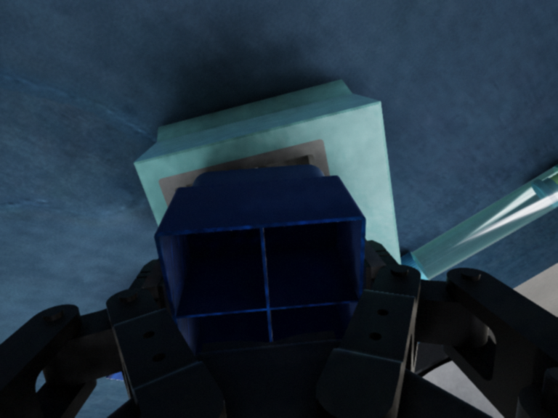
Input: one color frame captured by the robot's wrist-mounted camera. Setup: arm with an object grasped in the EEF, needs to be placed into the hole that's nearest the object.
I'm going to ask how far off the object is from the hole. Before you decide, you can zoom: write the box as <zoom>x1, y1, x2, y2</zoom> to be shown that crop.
<zoom>80, 90, 360, 370</zoom>
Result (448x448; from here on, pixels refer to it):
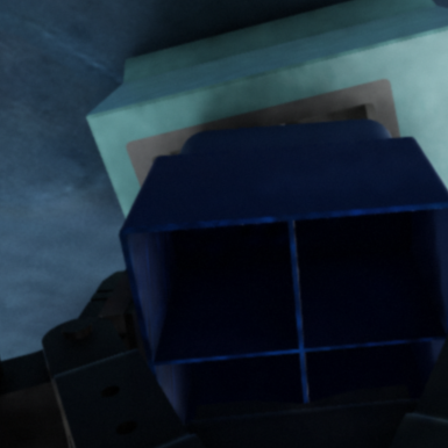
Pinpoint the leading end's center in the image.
[292, 220]
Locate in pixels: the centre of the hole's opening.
[289, 229]
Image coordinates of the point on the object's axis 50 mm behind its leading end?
[299, 323]
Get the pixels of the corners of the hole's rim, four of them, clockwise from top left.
[150, 156], [373, 101], [412, 294], [216, 342]
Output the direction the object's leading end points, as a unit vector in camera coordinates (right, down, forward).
[-0.07, -0.41, 0.91]
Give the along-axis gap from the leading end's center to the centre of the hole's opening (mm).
4.3 mm
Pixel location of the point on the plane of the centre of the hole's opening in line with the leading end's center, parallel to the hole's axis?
[292, 214]
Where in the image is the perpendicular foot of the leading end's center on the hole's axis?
[290, 235]
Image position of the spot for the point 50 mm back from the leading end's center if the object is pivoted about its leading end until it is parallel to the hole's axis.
[302, 311]
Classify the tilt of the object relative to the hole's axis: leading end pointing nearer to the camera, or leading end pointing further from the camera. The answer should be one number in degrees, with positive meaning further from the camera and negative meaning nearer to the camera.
-3
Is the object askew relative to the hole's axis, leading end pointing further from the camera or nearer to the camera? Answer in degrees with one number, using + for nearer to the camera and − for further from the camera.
3
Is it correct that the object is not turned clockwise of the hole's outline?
No
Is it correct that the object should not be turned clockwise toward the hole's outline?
Yes
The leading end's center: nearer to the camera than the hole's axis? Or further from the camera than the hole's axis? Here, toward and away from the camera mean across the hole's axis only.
nearer
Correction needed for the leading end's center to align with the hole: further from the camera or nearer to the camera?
further
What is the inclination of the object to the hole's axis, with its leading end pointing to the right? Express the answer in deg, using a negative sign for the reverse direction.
1
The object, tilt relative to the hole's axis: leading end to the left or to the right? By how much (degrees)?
right, 1°
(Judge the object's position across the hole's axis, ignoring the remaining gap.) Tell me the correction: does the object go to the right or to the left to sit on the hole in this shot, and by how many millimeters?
To the left, 1.2 millimeters
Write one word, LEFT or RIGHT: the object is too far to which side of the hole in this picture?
RIGHT
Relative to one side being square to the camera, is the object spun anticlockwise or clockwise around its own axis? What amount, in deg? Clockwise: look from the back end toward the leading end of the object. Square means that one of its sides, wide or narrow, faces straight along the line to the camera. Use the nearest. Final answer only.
anticlockwise, 1°
